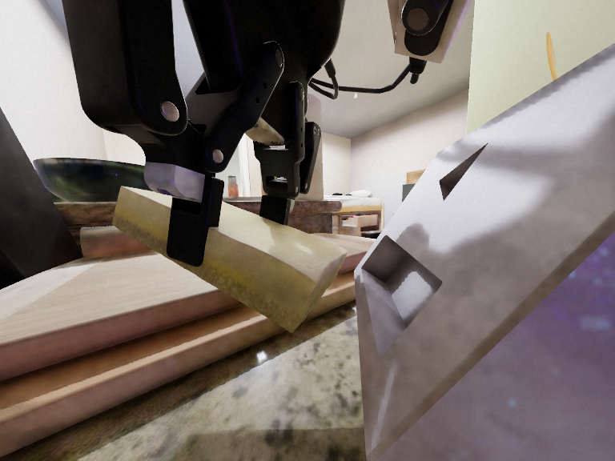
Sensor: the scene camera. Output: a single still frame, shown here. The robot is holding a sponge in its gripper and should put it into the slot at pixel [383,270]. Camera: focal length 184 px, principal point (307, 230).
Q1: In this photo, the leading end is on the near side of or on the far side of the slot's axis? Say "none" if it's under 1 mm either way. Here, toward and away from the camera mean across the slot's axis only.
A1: far side
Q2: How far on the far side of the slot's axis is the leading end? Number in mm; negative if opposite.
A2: +13.6
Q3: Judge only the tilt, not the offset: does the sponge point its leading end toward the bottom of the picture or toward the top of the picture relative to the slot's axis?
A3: up
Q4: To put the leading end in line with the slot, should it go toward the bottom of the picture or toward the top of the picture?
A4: up
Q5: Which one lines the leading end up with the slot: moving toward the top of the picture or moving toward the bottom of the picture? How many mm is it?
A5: 16.4 mm up
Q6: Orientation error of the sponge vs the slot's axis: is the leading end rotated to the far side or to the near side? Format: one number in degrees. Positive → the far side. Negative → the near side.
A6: -13
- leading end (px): (331, 279)
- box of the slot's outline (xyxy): [361, 234, 447, 360]
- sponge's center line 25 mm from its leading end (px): (289, 259)
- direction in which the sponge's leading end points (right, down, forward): [0.88, 0.34, -0.32]
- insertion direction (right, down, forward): [0.84, 0.54, -0.13]
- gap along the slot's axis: 14.5 mm
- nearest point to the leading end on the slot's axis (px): (353, 251)
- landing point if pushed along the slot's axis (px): (356, 296)
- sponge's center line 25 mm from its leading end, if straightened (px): (290, 252)
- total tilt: 16°
